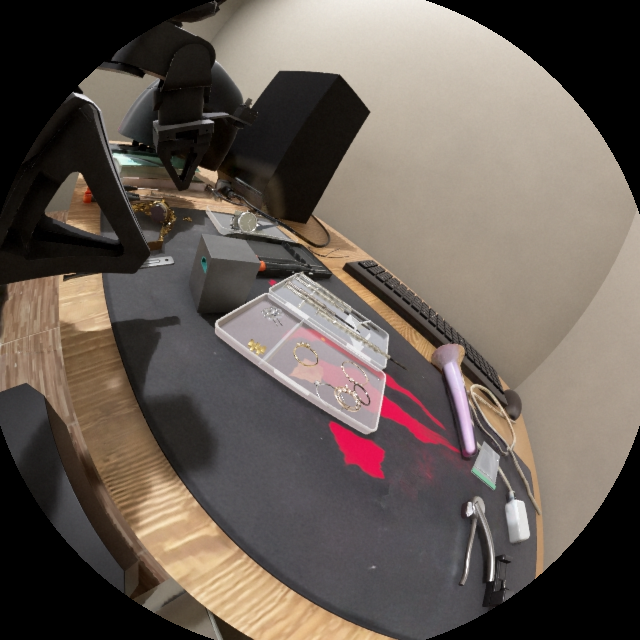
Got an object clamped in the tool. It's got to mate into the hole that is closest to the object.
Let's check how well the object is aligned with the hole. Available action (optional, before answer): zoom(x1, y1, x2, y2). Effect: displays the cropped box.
zoom(130, 220, 230, 320)
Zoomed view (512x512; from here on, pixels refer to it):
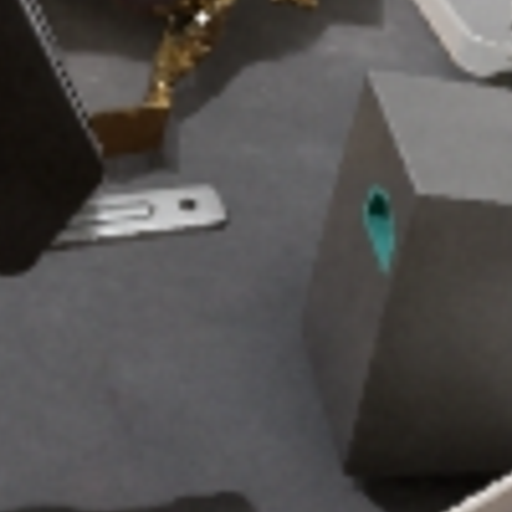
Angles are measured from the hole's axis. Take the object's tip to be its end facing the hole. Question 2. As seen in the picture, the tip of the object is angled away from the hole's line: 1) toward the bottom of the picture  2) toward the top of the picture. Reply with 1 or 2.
2
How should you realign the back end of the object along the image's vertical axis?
Tilt it up
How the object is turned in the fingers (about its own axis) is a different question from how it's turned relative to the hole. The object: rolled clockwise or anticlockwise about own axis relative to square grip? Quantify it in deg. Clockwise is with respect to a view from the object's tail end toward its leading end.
Unclear from this view: probably between 29 degrees clockwise and 8 degrees anticlockwise. I'd look again from closer, or from another side.
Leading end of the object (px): [222, 205]
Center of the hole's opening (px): [380, 220]
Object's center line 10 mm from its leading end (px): [138, 215]
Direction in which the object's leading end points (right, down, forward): [0.60, -0.21, 0.77]
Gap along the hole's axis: 19.9 mm
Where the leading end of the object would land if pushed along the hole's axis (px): [385, 217]
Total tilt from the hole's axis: 11 degrees
